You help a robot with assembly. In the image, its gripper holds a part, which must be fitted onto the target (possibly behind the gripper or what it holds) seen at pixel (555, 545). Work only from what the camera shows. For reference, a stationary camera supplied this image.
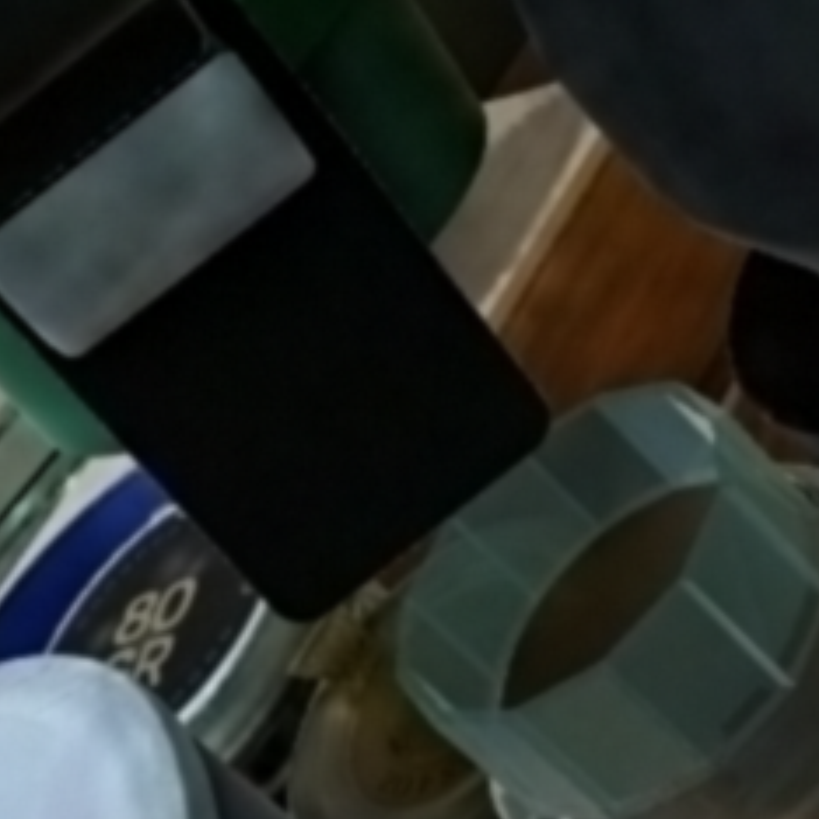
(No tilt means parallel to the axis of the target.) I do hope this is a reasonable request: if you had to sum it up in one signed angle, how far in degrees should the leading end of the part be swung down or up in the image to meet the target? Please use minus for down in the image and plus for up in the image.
+7.4°
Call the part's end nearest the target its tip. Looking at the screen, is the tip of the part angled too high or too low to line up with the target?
Too low
